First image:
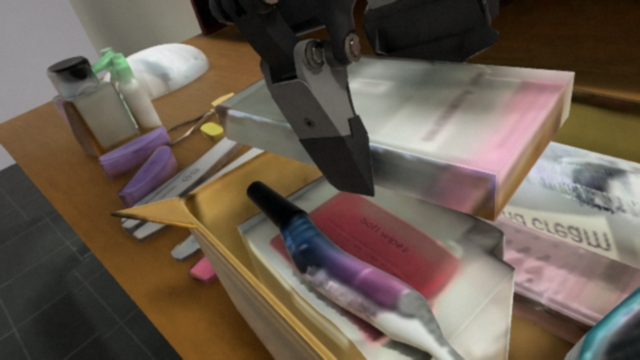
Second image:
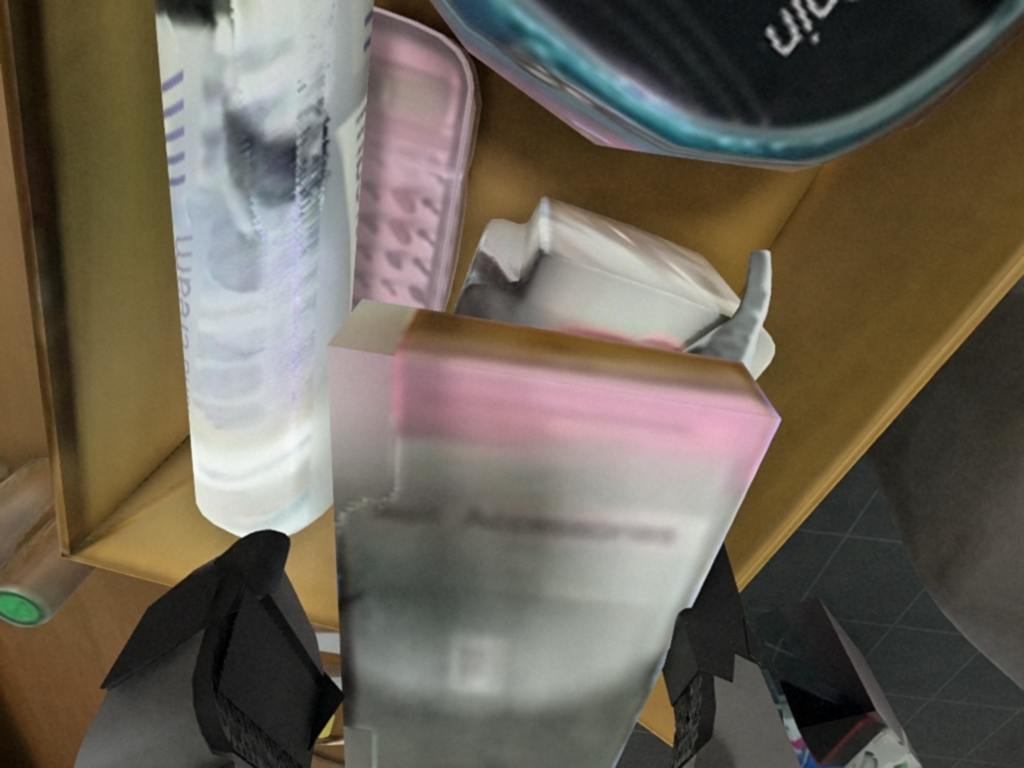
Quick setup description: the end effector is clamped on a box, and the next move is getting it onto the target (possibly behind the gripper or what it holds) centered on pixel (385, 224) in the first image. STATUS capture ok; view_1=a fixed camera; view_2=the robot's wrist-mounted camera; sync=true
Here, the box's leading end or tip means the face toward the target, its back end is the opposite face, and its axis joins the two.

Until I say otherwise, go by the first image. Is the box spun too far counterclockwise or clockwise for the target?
Counterclockwise
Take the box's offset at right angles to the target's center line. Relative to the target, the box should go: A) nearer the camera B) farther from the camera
B
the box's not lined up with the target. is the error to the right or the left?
to the right
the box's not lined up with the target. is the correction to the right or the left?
to the left
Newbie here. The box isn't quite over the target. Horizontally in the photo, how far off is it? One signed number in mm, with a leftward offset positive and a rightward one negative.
-3 mm
